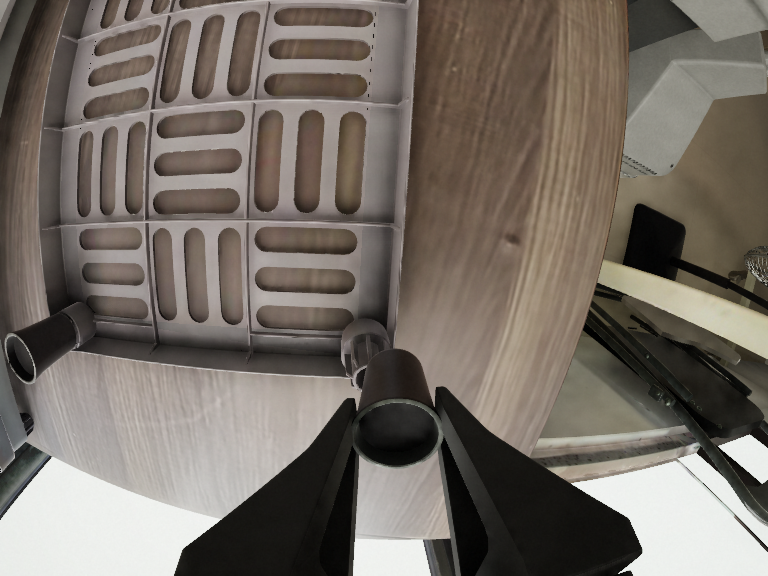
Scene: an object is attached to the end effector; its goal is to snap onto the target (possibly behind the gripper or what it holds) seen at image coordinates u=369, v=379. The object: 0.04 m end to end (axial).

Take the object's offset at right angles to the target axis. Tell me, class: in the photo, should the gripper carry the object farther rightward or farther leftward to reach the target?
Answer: It should carry it farther leftward.
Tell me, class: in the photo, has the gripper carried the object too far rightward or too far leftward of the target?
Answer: It has carried it too far rightward.
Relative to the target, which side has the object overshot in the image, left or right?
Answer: Right
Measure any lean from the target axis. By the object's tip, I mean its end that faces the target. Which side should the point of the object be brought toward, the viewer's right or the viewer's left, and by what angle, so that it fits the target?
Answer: The viewer's left, 6°
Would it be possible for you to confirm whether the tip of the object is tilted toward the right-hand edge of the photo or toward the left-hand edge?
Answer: It is tilted toward the right-hand edge.
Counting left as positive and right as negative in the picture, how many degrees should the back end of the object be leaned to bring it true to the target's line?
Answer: -6°
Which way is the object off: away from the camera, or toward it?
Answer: toward
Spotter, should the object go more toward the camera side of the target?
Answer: No
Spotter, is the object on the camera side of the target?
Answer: Yes
